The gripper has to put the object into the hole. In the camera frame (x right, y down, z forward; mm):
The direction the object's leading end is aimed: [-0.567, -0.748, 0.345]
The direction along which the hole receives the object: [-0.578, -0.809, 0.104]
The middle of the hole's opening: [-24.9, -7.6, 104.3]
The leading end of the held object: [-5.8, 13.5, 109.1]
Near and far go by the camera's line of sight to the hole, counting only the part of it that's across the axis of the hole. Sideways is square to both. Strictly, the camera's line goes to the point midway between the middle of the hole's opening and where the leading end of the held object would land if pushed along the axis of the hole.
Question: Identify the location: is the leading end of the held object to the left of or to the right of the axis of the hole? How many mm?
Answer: 4.3 mm right
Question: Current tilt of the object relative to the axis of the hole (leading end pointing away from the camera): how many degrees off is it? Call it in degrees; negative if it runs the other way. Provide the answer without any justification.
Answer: +14
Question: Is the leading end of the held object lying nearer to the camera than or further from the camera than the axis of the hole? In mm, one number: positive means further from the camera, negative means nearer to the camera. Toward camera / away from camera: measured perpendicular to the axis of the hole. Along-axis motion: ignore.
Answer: +7.2
